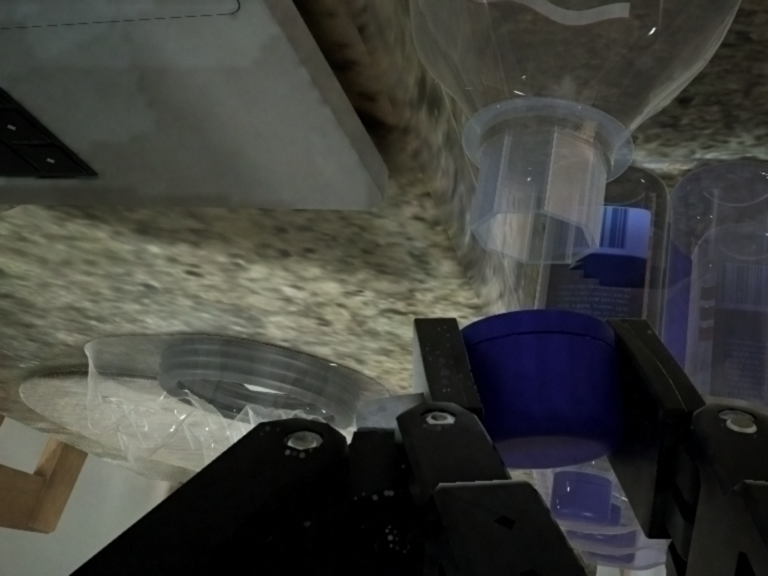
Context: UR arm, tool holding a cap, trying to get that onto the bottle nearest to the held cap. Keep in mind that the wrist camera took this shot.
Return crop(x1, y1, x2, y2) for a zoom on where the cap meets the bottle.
crop(358, 130, 768, 540)
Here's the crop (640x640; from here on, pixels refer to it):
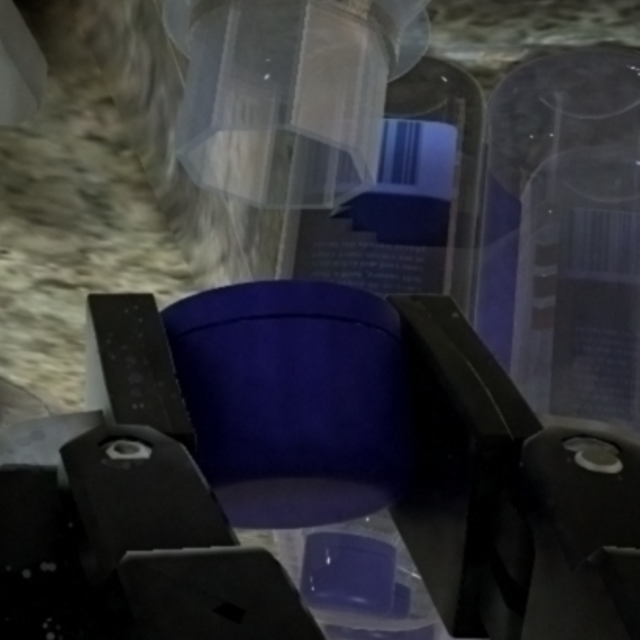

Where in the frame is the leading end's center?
(270, 329)

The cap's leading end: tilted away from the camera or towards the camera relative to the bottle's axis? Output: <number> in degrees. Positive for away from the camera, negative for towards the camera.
2

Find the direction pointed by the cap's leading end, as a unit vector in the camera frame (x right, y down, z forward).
[-0.01, -0.91, 0.42]

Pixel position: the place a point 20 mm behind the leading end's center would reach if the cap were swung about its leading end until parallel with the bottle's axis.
(247, 499)

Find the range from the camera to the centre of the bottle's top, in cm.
17.3 cm

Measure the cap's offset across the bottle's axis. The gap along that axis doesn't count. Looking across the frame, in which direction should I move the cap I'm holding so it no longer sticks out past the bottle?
To the left.

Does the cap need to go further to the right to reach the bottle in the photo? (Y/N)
N

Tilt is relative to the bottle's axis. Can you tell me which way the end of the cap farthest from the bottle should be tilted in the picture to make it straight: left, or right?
Left

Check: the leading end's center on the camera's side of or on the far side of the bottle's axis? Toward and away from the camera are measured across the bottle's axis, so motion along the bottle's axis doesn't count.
Far side

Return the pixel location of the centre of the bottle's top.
(274, 168)

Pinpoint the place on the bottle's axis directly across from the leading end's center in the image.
(253, 319)

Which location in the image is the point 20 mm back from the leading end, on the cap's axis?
(283, 499)
